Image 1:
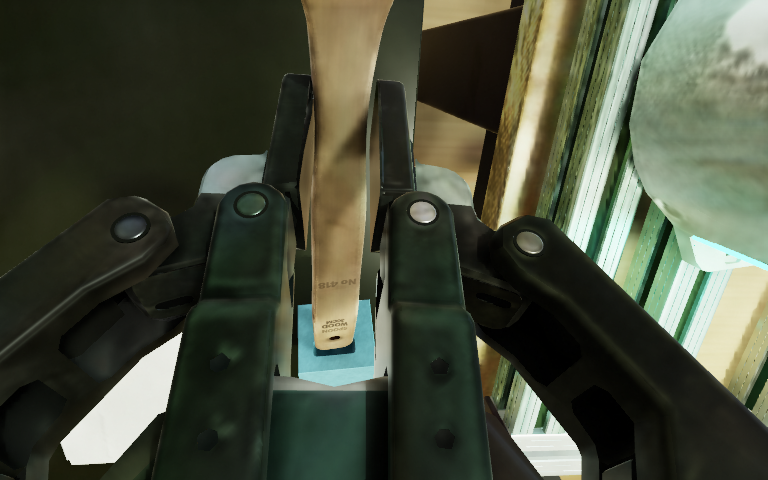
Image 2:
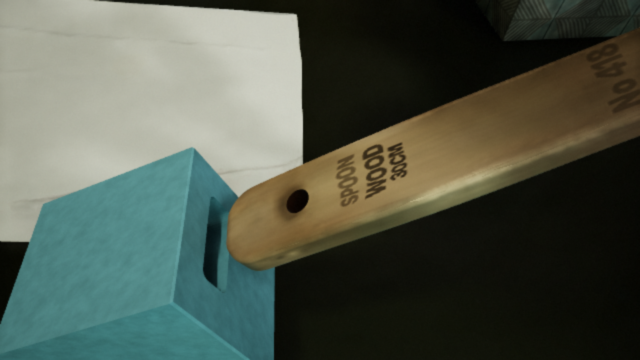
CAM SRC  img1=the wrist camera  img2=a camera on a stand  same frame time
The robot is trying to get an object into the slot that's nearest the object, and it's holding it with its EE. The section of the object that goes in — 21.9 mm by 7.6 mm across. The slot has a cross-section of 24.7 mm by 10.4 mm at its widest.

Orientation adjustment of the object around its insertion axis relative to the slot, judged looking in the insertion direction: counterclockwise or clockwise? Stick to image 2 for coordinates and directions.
clockwise
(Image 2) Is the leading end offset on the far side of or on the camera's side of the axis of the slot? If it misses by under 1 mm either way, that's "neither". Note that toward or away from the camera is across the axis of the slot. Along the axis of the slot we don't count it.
neither
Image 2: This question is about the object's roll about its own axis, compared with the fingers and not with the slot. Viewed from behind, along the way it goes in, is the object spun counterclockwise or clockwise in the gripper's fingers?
counterclockwise
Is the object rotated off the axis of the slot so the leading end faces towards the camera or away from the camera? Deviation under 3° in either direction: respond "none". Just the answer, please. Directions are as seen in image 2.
Away
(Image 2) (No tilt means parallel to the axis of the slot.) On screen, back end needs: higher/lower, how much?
Lower, 3°
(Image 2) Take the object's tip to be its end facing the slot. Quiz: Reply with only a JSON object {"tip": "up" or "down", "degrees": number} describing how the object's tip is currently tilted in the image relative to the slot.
{"tip": "down", "degrees": 3}
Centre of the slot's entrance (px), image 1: (334, 346)
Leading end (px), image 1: (333, 343)
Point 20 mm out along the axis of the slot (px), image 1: (332, 331)
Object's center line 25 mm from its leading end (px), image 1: (333, 329)
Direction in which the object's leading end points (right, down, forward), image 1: [-0.11, 0.50, 0.86]
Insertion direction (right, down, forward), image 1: [-0.05, 0.61, 0.79]
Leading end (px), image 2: (233, 237)
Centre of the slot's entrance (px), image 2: (218, 242)
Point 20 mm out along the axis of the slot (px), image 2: (290, 219)
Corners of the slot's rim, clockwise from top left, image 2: (210, 193), (231, 215), (225, 296), (201, 275)
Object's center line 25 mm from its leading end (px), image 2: (318, 203)
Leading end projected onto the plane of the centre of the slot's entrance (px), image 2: (218, 242)
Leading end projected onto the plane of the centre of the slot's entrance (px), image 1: (333, 346)
